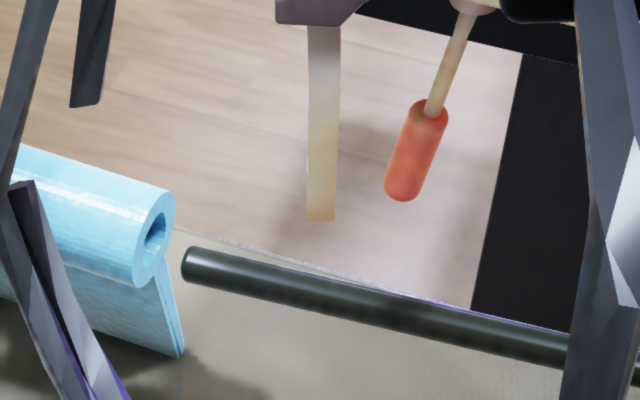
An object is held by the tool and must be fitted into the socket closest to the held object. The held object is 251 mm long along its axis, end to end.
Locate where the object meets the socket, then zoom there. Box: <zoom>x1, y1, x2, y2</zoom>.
<zoom>60, 150, 280, 370</zoom>
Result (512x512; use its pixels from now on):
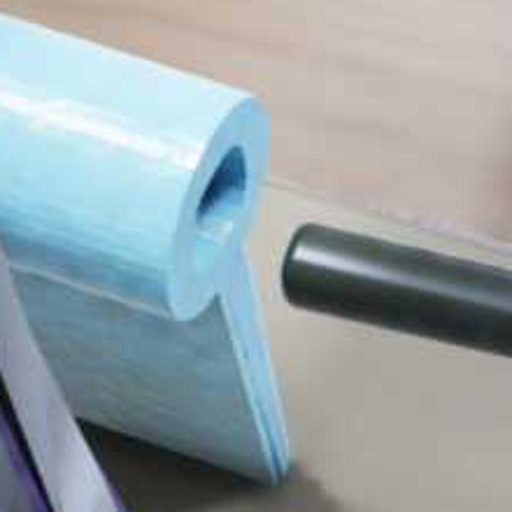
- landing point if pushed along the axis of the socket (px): (221, 239)
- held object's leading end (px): (288, 261)
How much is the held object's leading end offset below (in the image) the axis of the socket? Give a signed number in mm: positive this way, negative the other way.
2.7
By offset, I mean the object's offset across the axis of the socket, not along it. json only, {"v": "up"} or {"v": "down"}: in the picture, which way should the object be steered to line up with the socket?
{"v": "up"}
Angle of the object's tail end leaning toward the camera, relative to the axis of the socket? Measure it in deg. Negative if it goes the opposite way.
-3
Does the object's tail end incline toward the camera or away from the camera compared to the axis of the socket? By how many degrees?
away, 3°
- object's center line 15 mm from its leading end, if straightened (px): (431, 309)
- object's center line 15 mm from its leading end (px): (437, 296)
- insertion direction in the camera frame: [-0.93, -0.29, 0.20]
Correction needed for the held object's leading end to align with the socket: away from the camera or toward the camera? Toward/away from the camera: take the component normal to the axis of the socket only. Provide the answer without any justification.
toward
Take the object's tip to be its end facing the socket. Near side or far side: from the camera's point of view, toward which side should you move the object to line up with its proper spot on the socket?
Near side
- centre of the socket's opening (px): (219, 209)
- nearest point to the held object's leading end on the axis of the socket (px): (287, 231)
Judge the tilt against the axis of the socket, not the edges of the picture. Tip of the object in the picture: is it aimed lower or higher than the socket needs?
lower
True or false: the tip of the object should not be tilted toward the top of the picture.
False
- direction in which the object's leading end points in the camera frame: [-0.97, -0.22, 0.14]
